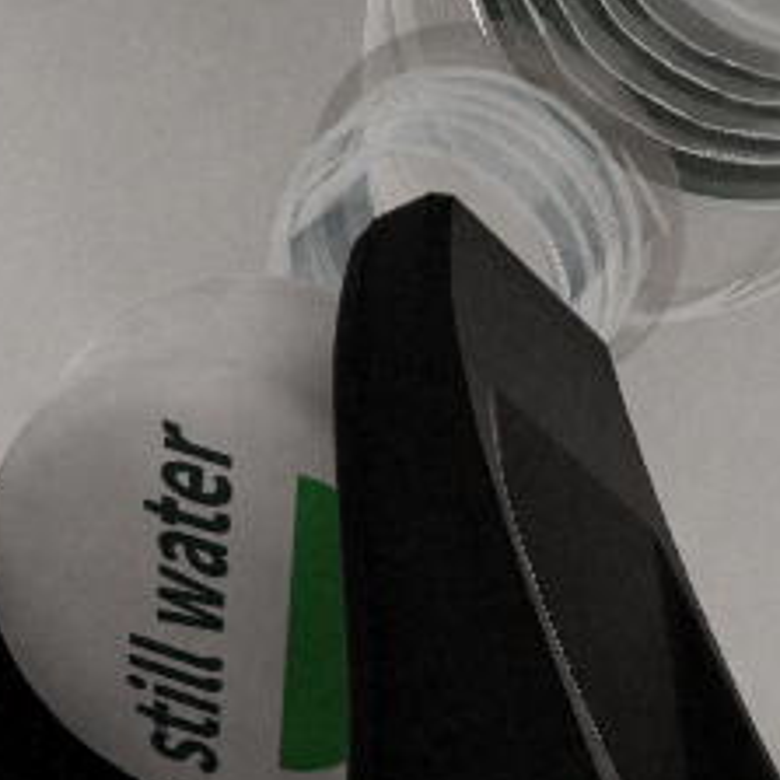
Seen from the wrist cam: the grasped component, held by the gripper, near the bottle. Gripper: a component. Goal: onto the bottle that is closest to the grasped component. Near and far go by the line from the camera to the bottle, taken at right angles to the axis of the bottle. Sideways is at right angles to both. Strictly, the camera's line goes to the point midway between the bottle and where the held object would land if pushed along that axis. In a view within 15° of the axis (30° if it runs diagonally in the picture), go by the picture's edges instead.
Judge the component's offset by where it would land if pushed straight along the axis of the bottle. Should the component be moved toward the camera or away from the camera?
away from the camera
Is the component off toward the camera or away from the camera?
toward the camera
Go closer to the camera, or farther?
Farther.
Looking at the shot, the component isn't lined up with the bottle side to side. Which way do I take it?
Left
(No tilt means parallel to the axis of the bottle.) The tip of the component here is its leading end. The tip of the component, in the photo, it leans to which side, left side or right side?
left
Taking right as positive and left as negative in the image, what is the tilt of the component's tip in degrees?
-6°
